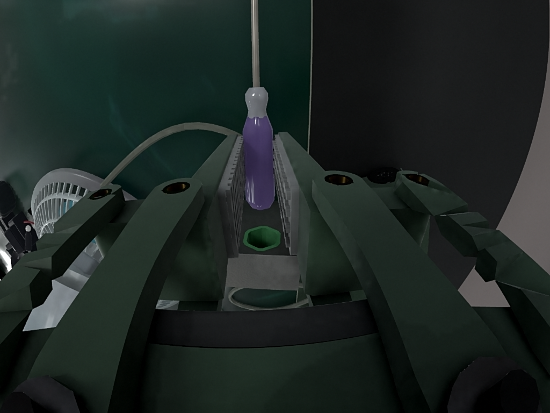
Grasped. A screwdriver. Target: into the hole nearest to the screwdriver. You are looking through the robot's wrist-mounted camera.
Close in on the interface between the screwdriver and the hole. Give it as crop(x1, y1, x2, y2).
crop(140, 100, 380, 340)
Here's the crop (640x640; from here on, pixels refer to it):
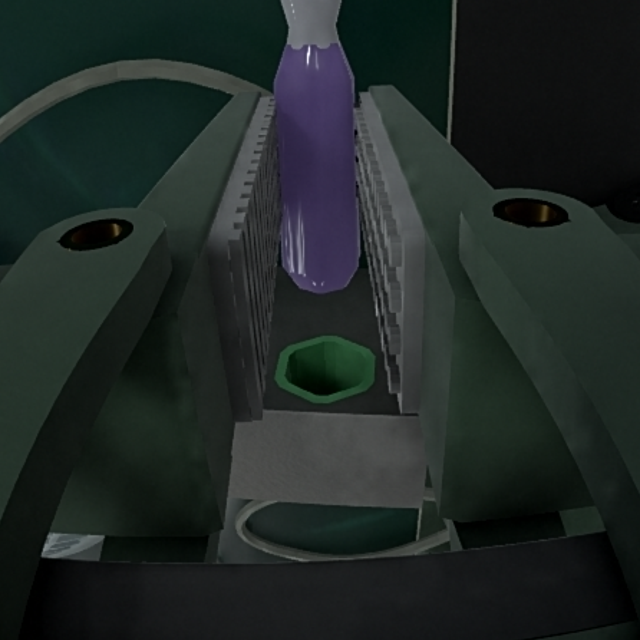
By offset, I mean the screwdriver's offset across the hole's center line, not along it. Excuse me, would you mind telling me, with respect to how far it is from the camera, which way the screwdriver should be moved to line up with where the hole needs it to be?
Farther from the camera
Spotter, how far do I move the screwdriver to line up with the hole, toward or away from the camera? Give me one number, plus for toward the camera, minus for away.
-14 mm
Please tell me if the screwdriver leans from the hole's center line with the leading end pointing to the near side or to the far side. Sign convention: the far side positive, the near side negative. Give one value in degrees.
-8
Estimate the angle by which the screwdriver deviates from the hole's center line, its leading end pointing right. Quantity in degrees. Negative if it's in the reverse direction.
1
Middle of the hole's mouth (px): (325, 367)
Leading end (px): (323, 282)
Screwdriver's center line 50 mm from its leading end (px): (312, 31)
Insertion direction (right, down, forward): [0.00, 0.84, 0.55]
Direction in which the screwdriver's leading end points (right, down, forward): [0.02, 0.90, 0.43]
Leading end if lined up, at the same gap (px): (321, 246)
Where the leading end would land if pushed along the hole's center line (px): (328, 406)
